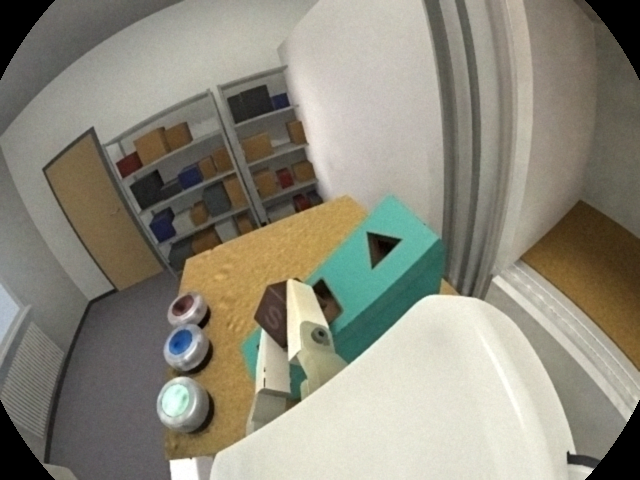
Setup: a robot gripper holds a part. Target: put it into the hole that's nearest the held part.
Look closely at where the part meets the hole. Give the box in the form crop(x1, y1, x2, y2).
crop(270, 270, 370, 370)
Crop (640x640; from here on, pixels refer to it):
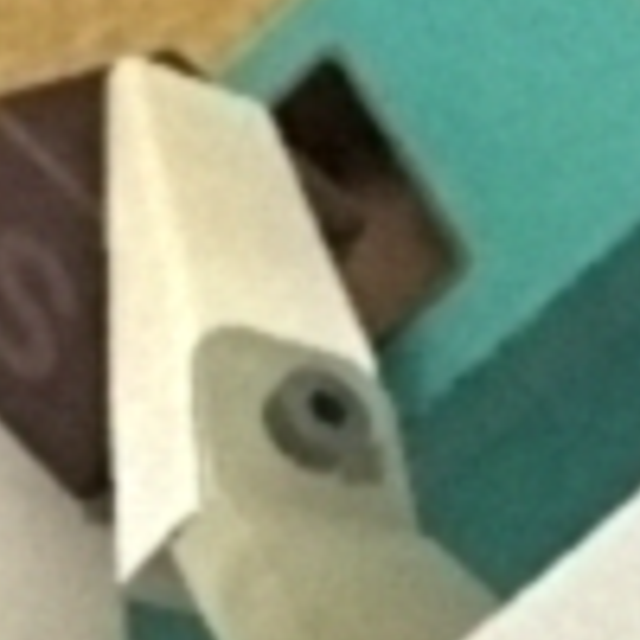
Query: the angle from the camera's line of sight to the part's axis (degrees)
40.3°
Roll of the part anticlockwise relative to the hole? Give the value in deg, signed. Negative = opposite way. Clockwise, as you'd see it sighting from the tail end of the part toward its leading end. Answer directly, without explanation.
10.1
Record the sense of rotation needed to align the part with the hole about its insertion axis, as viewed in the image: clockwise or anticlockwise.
clockwise
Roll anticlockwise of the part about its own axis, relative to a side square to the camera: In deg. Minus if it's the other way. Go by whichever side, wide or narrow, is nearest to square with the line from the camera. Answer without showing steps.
29.7
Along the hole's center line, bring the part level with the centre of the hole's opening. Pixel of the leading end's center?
(304, 243)
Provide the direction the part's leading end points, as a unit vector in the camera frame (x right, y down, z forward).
[0.54, -0.05, 0.84]
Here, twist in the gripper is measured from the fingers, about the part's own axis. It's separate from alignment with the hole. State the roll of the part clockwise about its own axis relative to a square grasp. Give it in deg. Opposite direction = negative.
-7.4
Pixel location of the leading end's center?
(215, 228)
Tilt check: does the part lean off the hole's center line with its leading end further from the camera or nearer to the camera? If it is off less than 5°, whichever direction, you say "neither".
Further
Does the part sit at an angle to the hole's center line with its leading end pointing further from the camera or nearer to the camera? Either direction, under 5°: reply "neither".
Further
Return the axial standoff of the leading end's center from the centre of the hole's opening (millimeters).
16.5 mm
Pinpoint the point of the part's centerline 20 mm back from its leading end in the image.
(102, 277)
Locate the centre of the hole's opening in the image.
(301, 239)
